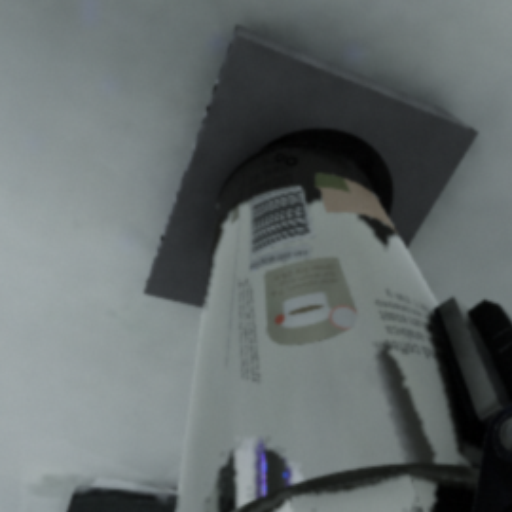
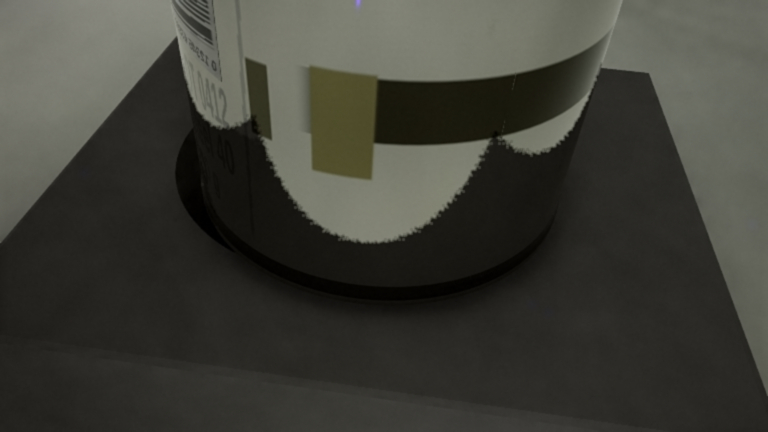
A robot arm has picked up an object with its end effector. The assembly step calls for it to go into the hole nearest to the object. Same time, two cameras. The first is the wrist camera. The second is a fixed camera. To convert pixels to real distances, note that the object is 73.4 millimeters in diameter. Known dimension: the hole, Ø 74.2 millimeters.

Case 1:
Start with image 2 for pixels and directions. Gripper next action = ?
Move the object 6.9 mm left and 6.9 mm to the far side. Then push it straight in.
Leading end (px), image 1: [296, 216]
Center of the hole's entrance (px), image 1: [314, 204]
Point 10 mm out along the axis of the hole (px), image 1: [317, 216]
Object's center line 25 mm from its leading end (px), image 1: [302, 250]
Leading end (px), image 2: [381, 169]
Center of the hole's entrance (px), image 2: [350, 155]
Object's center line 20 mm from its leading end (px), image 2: [387, 87]
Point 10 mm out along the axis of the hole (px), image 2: [350, 116]
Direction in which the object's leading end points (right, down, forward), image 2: [-0.06, 0.74, 0.67]
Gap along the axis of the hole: 1.5 mm
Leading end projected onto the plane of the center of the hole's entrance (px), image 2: [381, 175]
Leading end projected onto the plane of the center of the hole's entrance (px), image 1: [295, 214]
